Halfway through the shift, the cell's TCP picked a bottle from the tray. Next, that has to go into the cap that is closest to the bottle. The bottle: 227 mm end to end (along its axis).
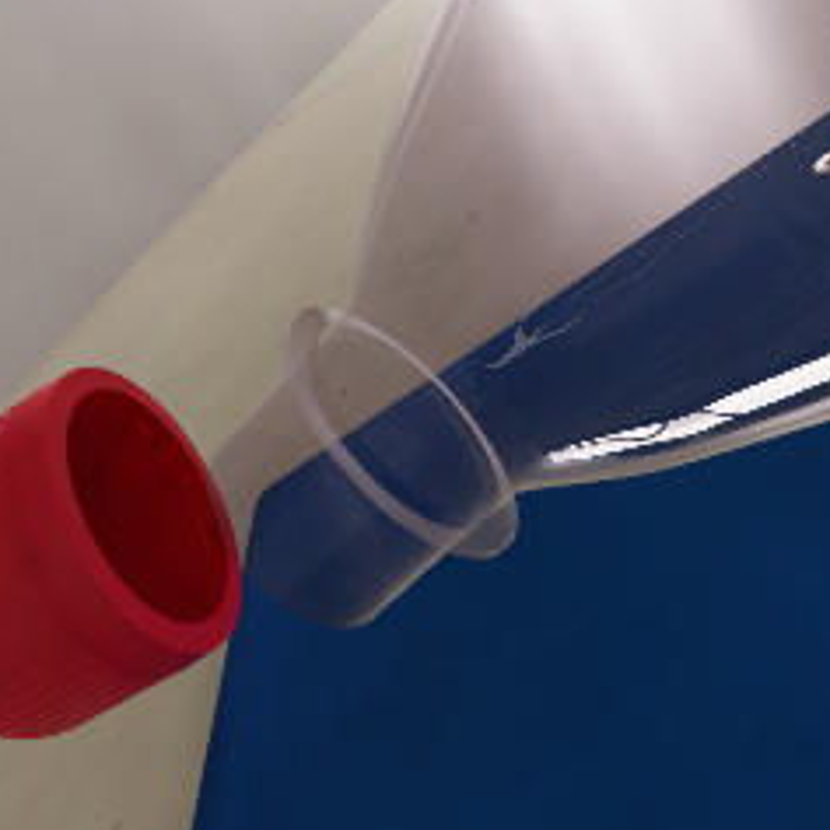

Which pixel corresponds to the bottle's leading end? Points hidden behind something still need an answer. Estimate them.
(302, 520)

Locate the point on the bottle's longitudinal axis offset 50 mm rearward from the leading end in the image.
(639, 195)

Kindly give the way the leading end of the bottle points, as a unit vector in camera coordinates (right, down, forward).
[-0.68, 0.70, 0.21]

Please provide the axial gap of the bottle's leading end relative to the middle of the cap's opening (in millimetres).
10.4 mm

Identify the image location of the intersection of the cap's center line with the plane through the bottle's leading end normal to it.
(242, 447)

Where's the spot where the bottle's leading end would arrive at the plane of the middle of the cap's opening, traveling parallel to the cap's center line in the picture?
(221, 568)

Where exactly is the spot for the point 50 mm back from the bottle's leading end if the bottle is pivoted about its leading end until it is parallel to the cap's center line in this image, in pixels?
(688, 290)

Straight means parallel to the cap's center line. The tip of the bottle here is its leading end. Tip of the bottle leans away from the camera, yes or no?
Yes

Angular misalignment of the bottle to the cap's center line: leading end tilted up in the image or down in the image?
Down

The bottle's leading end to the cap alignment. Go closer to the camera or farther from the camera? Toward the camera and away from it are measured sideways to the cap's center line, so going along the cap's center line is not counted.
Closer
